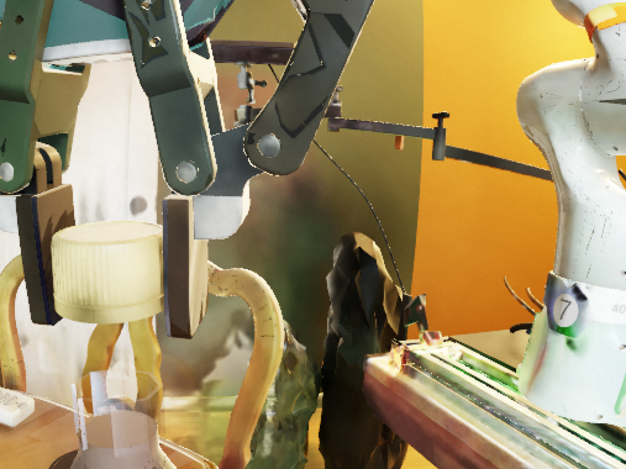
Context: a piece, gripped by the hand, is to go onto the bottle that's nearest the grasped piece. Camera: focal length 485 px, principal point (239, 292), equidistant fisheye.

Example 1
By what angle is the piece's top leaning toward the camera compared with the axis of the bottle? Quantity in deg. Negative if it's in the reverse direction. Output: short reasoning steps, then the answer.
If it were straight, the piece would be seen about 76° from end-on
It's seen about 71° from end-on
Its top leans 76 - 71 = 5° toward the camera, so its lower end points away from the camera
Answer: 5

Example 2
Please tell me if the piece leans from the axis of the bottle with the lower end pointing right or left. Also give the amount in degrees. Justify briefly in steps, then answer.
Lower end at (113, 301)
20 mm back along its center line: (109, 231)
If it were straight, that would be at (112, 230)
The difference has a component of 3.1 px left
At about 3.65 px/mm, that's 3.1 / 3.65 = 0.8 mm
Its top leans asin(0.8 / 20) = 2° that way, so its lower end points right
Answer: Right, 2°
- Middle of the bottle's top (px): (116, 384)
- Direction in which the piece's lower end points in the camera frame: [-0.02, 0.95, 0.32]
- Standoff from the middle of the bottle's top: 25.4 mm
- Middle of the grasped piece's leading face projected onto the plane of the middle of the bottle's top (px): (116, 384)
